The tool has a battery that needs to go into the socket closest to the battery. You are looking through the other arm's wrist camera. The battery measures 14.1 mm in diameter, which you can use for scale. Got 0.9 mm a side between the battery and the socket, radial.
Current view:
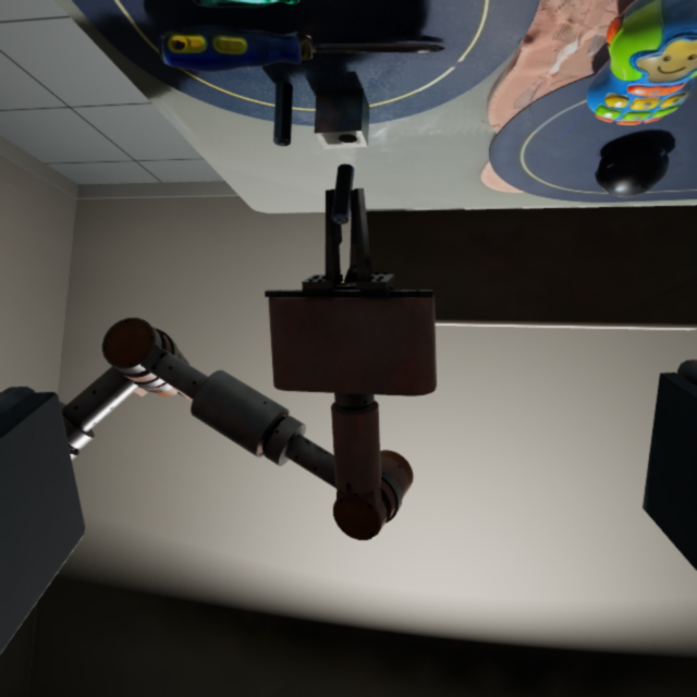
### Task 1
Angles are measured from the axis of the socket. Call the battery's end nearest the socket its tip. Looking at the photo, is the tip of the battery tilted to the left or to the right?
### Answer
To the right.
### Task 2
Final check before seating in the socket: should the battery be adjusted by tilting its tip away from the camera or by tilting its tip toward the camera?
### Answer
It should be adjusted by tilting its tip 13° toward the camera.
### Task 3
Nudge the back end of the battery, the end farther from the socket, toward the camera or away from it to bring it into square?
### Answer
Away from it
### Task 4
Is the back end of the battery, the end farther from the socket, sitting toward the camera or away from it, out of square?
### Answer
Toward the camera
